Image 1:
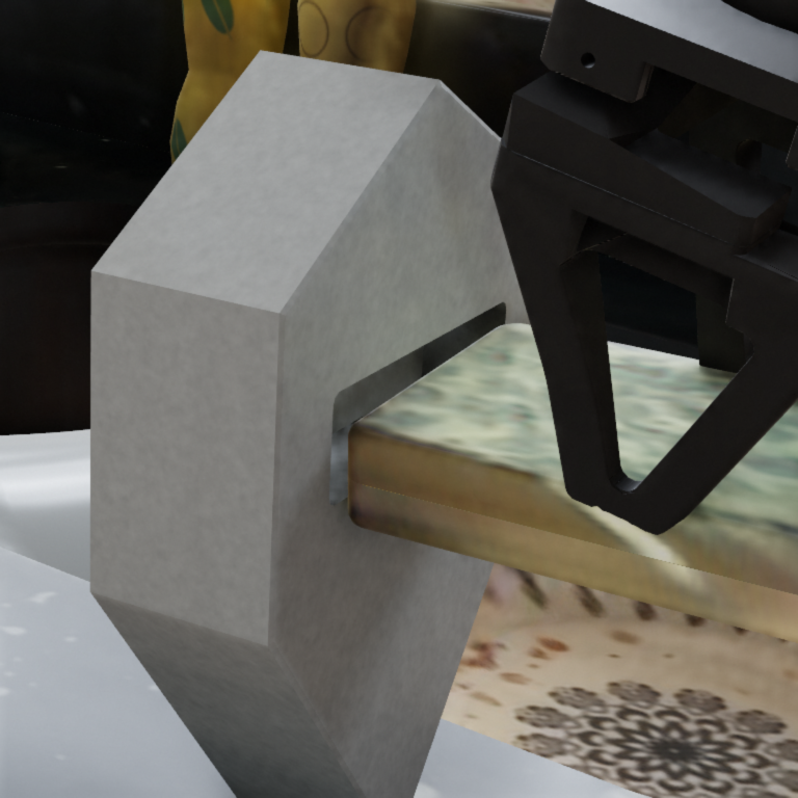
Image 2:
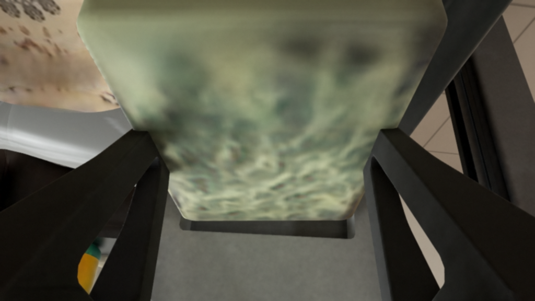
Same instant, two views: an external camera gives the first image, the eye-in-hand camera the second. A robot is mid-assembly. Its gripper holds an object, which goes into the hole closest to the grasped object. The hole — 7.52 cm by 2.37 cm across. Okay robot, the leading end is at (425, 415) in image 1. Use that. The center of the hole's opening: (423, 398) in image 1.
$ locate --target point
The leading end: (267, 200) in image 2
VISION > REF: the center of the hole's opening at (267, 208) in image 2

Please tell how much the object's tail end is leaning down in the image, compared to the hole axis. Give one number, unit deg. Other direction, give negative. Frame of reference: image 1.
0
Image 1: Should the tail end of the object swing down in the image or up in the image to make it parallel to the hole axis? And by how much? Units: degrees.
0°
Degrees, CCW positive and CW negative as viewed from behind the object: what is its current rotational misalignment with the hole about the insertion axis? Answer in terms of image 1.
3°
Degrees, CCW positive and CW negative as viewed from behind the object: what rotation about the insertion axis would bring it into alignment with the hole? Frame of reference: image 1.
-3°
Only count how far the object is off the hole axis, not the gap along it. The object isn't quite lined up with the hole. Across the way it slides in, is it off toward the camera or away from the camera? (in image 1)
away
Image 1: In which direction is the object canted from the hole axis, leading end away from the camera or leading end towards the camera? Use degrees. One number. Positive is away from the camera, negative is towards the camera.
1
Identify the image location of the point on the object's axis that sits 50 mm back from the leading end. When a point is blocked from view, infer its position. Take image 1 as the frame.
(648, 466)
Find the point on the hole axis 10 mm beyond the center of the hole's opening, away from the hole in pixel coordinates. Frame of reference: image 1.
(466, 408)
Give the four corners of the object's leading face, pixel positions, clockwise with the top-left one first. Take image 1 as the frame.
(341, 426), (501, 320), (499, 404), (341, 520)
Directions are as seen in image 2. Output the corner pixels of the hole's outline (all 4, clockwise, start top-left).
(187, 180), (352, 187), (355, 239), (178, 230)
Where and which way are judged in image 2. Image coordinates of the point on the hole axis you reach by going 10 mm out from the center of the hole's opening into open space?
(267, 199)
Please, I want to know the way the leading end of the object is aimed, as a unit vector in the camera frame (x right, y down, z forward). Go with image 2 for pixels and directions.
[0.01, 0.50, 0.87]
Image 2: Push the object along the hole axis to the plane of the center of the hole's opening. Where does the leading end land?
(267, 200)
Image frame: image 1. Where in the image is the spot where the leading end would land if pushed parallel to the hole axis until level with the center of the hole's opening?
(422, 414)
